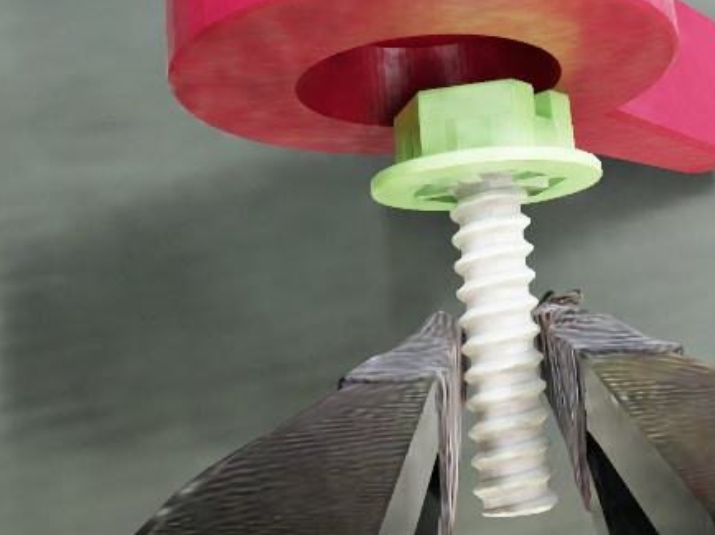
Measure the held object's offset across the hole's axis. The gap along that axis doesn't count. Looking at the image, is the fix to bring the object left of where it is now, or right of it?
The fix is to bring it left.
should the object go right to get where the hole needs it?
no
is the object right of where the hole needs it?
yes
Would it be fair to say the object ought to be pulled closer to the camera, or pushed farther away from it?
pulled
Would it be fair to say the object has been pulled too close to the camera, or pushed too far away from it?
pushed
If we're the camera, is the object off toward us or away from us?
away from us
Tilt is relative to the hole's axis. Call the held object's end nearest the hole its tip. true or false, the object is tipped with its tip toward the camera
true
